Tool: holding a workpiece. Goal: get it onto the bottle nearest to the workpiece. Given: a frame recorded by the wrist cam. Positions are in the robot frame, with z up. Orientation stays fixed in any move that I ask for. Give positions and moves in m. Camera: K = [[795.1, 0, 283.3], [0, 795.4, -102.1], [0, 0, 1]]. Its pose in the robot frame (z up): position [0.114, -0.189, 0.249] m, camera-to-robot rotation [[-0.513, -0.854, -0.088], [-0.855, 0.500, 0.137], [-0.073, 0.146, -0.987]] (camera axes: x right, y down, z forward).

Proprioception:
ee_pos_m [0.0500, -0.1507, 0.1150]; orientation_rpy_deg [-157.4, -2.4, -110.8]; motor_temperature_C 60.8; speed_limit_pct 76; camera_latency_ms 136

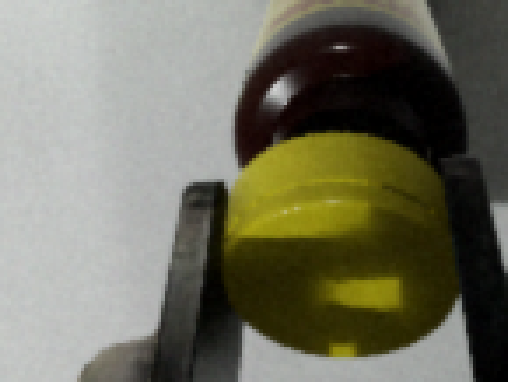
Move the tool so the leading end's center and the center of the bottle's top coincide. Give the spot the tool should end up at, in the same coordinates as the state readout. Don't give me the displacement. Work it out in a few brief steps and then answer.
Now at [0.0500, -0.1507, 0.1150]
Move by [-0.0007, -0.0019, -0.0092]
x: 0.0500 - 0.0007 = 0.0493
y: -0.1507 - 0.0019 = -0.1526
z: 0.1150 - 0.0092 = 0.1058
Final answer: [0.0493, -0.1526, 0.1058]
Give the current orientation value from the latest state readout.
[-157.4, -2.4, -110.8]
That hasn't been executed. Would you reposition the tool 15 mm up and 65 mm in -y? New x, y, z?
[0.0500, -0.2157, 0.1300]
